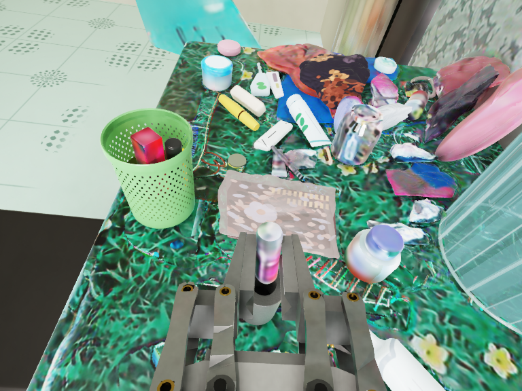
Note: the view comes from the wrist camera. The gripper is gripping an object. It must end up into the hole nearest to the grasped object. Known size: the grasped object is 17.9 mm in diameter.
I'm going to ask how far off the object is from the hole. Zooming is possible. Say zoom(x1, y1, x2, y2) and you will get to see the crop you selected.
zoom(220, 210, 320, 310)
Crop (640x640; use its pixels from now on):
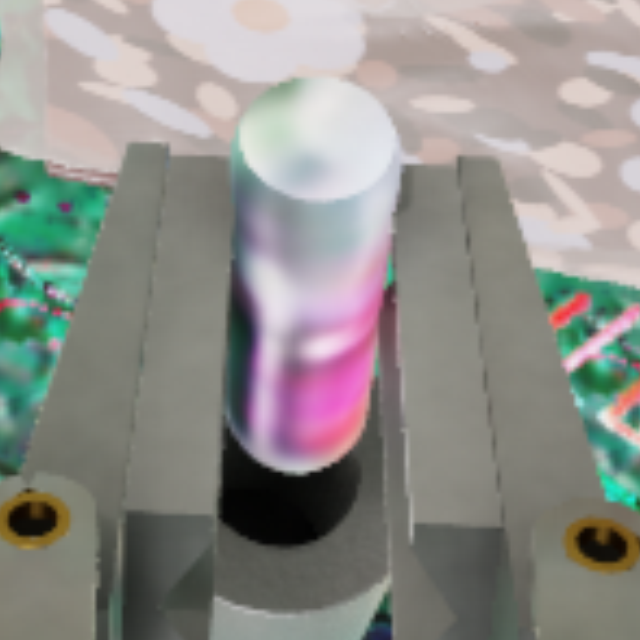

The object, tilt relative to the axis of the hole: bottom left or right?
Right

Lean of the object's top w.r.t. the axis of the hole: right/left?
Left

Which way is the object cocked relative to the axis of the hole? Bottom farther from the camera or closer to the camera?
Closer

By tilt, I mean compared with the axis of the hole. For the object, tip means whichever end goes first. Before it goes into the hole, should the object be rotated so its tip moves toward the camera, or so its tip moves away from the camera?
It should be rotated so its tip moves away from the camera.
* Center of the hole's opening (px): [279, 466]
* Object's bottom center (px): [295, 414]
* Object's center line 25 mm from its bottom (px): [303, 310]
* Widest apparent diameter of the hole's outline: 164 px
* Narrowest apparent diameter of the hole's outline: 153 px
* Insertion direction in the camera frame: [-0.12, 0.62, 0.77]
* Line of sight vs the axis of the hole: 23 deg
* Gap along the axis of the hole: 18 mm
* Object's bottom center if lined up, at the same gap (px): [297, 411]
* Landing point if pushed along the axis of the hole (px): [277, 469]
